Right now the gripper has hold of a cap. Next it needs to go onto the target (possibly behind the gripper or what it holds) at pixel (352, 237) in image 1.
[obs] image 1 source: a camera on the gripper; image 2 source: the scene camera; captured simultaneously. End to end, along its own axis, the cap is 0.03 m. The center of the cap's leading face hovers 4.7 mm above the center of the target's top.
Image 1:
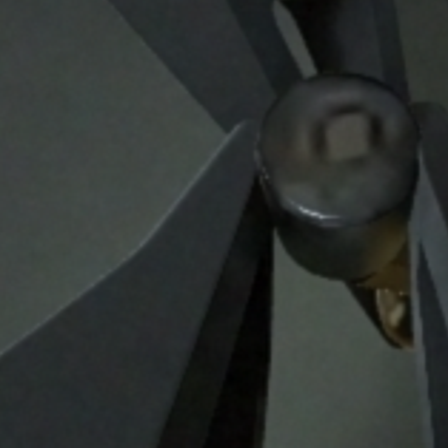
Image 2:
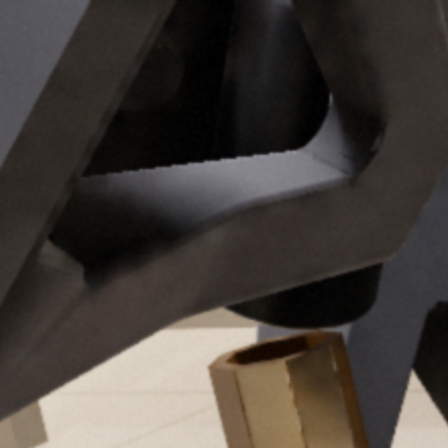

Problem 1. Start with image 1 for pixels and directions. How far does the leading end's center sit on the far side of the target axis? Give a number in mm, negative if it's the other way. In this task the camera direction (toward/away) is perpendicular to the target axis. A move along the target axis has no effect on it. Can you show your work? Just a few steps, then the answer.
Image 1: leading end at (342, 218), target at (352, 237)
Image 2: leading end at (284, 290), target at (274, 349)
Let g be the gap along the axis, d the offset away from image 1's camera, and s the offset downward in image 1
s ≈ -1.9 mm
In image 1 it looks 1.8 mm out along the axis: 0.47 g + 0.88 d + 0.01 s = 1.8
In image 2 it looks 4.7 mm out along the axis: 0.98 g + 0.18 d - 0.07 s = 4.7
Solving: g = 4.7 mm, d = -0.5 mm
Answer: -0.5
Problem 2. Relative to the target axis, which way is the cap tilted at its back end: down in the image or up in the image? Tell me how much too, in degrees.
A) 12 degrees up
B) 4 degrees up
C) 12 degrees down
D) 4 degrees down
A
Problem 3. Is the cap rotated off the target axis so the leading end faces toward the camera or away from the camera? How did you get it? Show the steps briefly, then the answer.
Leading end at (342, 218)
20 mm back along its center line: (340, 172)
If it were straight, that would be at (252, 187)
The difference has a component of 67.0 px toward the camera
At about 8.39 px/mm, that's 67.0 / 8.39 = 8.0 mm
Its back end leans asin(8.0 / 20) = 24° that way, so its leading end points away from the camera
Answer: Away
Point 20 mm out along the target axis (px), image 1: (267, 211)
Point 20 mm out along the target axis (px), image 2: (221, 121)
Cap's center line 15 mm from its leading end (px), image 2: (310, 131)
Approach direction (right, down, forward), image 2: [0.20, 0.94, 0.28]
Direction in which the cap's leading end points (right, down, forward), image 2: [-0.19, 0.84, 0.52]
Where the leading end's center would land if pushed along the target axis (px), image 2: (296, 343)
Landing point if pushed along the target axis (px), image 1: (360, 224)
